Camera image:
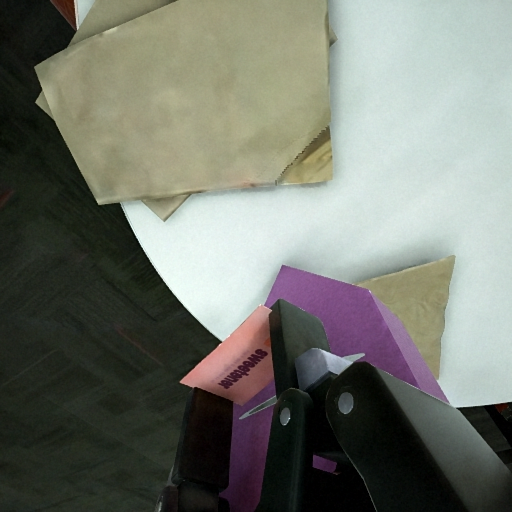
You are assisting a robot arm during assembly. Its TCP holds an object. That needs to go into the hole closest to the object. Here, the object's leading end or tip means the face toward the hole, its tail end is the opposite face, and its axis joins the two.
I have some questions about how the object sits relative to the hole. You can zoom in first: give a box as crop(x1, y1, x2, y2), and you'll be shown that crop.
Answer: crop(130, 190, 420, 480)
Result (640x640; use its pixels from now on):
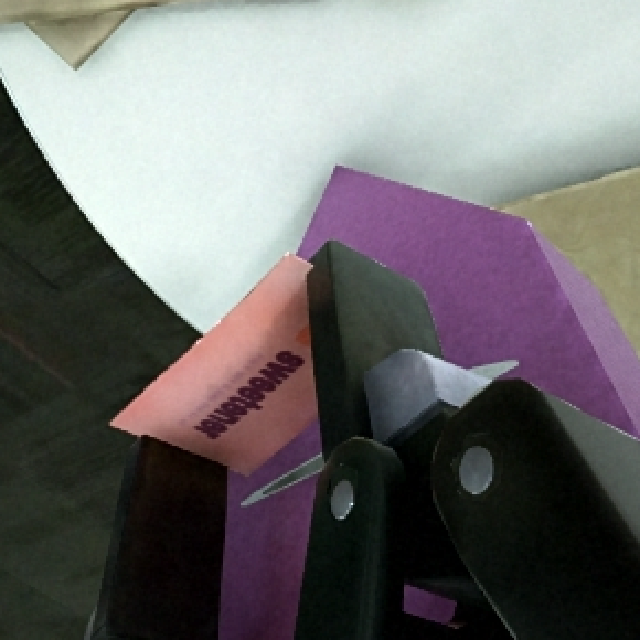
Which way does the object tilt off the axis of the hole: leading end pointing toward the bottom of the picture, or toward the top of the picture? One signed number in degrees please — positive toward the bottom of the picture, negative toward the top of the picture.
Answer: -9
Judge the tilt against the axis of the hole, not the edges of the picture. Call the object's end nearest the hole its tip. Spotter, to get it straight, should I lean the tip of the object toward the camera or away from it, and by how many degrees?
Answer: Away from the camera, 4°
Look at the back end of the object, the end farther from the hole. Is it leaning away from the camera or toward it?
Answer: Away
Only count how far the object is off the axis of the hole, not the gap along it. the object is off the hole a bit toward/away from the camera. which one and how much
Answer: toward, 4 mm
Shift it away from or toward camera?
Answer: Away
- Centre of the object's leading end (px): (328, 410)
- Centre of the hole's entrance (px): (361, 441)
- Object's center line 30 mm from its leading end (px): (203, 356)
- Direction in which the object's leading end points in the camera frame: [0.82, 0.48, 0.31]
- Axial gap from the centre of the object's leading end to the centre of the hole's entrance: 15 mm
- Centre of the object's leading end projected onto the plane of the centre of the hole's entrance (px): (377, 443)
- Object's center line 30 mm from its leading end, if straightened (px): (218, 336)
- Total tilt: 9°
